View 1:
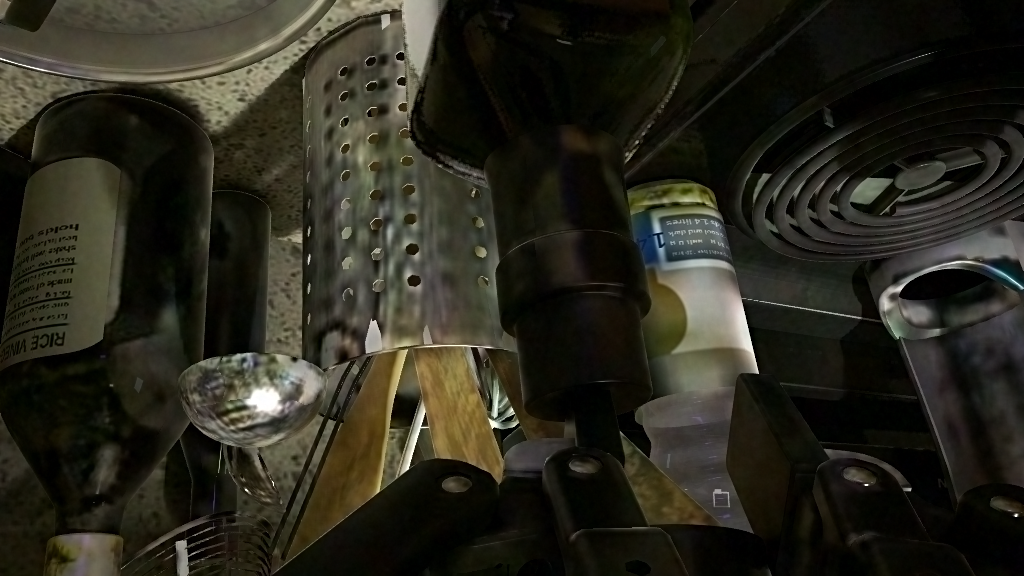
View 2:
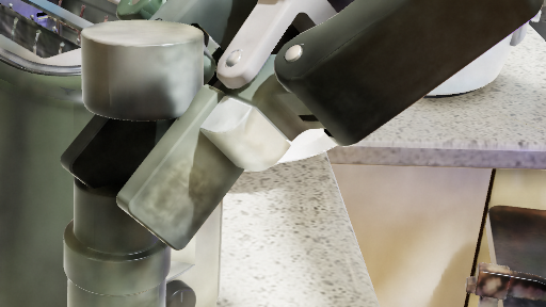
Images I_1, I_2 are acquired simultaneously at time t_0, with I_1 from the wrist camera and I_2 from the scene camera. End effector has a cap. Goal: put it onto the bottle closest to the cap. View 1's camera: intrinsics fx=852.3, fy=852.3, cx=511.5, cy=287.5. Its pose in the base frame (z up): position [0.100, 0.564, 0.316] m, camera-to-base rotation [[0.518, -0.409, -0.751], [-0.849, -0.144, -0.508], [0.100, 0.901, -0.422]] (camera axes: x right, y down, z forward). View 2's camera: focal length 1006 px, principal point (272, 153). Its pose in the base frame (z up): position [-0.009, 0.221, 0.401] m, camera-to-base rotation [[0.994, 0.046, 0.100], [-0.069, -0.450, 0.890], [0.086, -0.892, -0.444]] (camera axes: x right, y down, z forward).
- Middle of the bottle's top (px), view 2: (119, 176)
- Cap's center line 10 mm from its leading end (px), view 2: (142, 66)
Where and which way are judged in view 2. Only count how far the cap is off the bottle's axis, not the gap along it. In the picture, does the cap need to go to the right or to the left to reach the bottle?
It needs to go to the left.
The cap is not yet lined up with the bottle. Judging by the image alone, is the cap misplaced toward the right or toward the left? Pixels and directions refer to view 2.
Toward the right
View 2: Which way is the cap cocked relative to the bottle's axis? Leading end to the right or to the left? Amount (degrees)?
2° right
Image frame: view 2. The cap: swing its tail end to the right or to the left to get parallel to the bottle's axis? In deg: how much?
2° right
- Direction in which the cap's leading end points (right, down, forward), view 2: [-0.04, 0.95, 0.31]
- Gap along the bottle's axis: 26.5 mm
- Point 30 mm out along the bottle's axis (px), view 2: (121, 74)
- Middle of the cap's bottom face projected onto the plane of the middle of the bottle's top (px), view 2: (140, 196)
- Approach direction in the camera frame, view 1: [-0.10, -0.90, 0.42]
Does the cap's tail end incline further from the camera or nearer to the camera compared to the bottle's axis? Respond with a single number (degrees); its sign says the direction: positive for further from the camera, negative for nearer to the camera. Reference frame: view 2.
+8
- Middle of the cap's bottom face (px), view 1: (679, 541)
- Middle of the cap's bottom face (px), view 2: (143, 105)
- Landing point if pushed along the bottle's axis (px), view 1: (653, 398)
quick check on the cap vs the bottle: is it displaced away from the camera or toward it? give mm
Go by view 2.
toward the camera, 11.2 mm
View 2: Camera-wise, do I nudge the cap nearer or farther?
farther
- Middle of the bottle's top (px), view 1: (588, 403)
